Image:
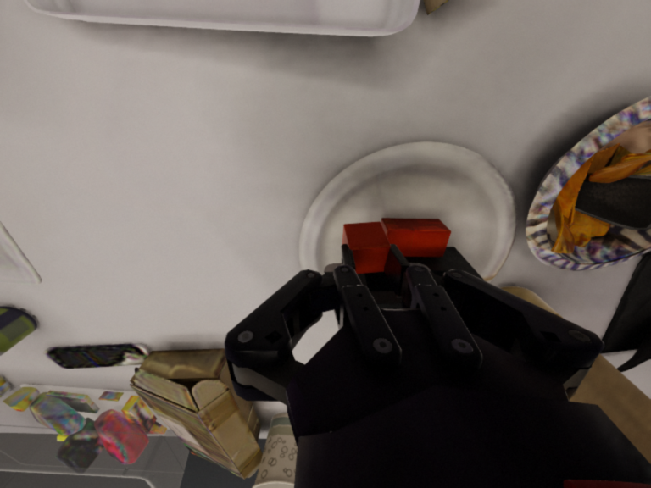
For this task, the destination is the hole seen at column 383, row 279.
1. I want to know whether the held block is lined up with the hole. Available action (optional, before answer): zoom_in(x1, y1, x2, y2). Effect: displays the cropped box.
zoom_in(270, 190, 430, 350)
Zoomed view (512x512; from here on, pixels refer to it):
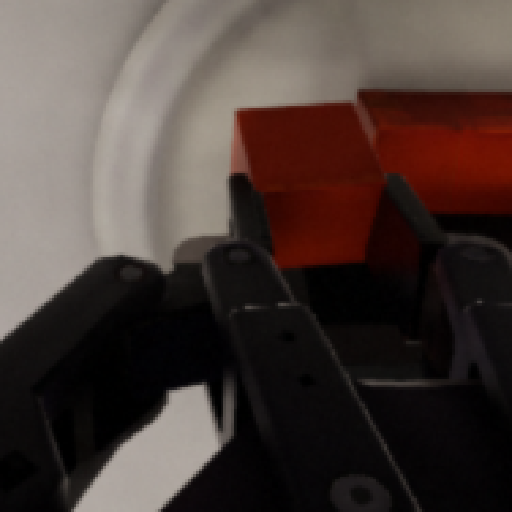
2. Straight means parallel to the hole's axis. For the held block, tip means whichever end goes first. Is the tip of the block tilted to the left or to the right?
The tip is tilted to the left.
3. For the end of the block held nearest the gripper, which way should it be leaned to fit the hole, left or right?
left
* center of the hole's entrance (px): (362, 288)
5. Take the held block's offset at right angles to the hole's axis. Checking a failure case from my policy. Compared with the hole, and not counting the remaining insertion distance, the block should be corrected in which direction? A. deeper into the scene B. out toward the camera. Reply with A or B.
A
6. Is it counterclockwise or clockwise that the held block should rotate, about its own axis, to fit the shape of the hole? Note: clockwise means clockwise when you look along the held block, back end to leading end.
clockwise
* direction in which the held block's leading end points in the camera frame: [0.00, 0.69, 0.72]
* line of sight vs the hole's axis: 52°
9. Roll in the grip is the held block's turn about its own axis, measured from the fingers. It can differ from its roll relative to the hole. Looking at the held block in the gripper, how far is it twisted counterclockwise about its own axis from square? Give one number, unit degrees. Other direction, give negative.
7
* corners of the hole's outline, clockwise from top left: (300, 255), (404, 256), (431, 325), (314, 323)
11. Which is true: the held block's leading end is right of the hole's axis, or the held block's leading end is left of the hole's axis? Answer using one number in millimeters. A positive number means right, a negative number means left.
-19.6
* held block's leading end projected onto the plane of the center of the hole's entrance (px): (286, 294)
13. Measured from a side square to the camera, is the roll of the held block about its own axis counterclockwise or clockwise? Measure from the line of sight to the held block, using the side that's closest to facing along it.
counterclockwise
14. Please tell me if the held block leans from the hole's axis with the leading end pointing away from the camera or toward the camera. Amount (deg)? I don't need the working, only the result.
away, 15°
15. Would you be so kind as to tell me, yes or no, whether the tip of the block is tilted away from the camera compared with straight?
Yes
